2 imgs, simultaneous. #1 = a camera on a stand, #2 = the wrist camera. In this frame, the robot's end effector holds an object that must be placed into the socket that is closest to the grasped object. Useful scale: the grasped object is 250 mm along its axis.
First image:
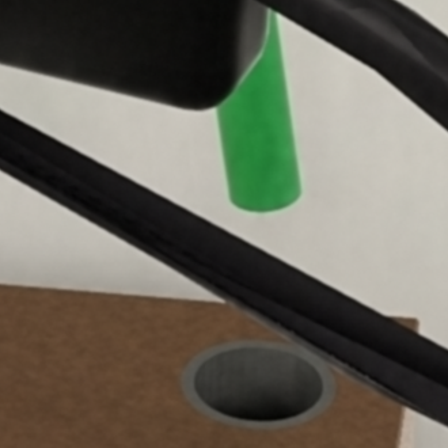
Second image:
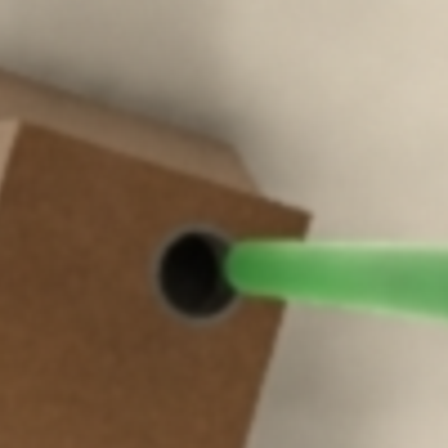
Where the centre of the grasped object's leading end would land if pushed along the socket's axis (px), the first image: (259,371)
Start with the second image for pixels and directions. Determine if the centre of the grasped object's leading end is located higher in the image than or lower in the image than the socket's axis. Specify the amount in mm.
2.2 mm higher
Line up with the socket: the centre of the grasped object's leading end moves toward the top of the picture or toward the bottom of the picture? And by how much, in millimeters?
2.2 mm down
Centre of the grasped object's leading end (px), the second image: (250,266)
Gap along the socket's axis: 22.4 mm
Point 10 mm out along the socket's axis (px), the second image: (220,277)
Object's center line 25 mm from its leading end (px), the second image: (289,270)
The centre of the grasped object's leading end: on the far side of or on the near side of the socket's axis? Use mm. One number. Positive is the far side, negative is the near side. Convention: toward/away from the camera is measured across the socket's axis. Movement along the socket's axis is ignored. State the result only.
0.2
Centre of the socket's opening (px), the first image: (258,384)
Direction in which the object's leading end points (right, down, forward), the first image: [0.10, 0.86, 0.50]
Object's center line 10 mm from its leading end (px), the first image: (254,109)
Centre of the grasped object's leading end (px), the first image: (265,191)
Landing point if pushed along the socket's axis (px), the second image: (203,260)
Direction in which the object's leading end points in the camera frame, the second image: [-0.29, -0.02, 0.96]
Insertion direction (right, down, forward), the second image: [-0.41, -0.05, 0.91]
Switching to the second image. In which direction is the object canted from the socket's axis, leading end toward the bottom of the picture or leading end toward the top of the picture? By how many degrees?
0 degrees
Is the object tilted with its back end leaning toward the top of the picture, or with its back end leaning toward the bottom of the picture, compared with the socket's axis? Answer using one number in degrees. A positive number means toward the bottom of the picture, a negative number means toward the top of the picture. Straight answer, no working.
0
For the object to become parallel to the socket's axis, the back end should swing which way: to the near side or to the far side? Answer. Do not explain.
Far side
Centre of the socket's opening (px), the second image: (200,274)
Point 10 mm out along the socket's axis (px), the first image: (260,304)
